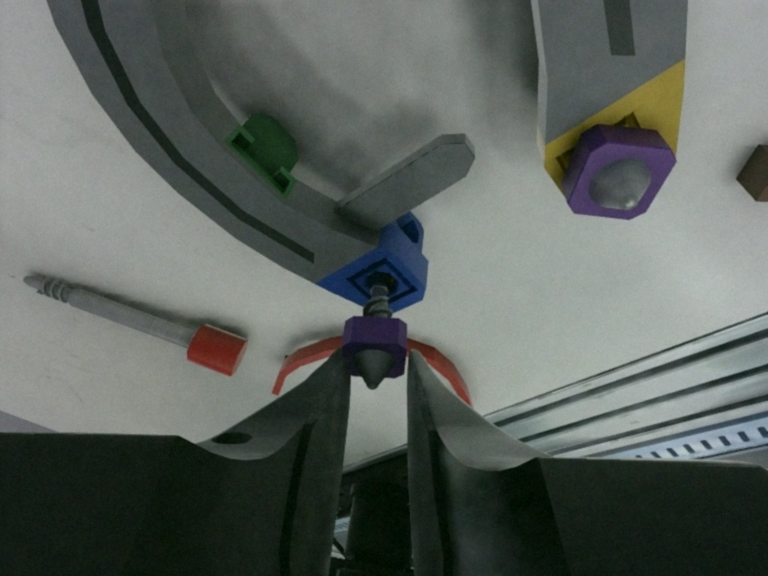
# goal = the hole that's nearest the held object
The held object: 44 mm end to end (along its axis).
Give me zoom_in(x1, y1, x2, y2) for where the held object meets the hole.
zoom_in(330, 240, 430, 340)
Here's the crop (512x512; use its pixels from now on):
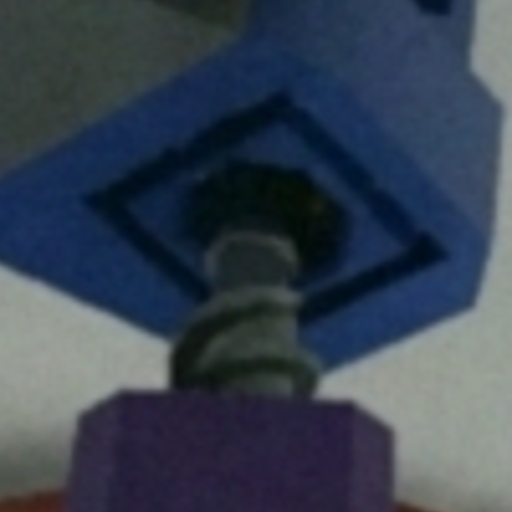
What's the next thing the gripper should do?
Tilt the held object's tail end 5.3° to the left, pivoting on its leading end. Then slide it straight in.
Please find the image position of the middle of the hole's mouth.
(262, 228)
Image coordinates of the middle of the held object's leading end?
(253, 236)
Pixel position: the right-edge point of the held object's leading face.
(294, 242)
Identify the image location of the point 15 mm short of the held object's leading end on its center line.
(242, 391)
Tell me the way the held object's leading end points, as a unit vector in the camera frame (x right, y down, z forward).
[0.05, -0.74, 0.68]
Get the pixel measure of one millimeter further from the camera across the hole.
9.3
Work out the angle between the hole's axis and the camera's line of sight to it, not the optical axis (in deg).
45.2°
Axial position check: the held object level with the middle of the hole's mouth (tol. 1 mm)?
Yes
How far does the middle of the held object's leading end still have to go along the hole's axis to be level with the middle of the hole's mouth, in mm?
0 mm
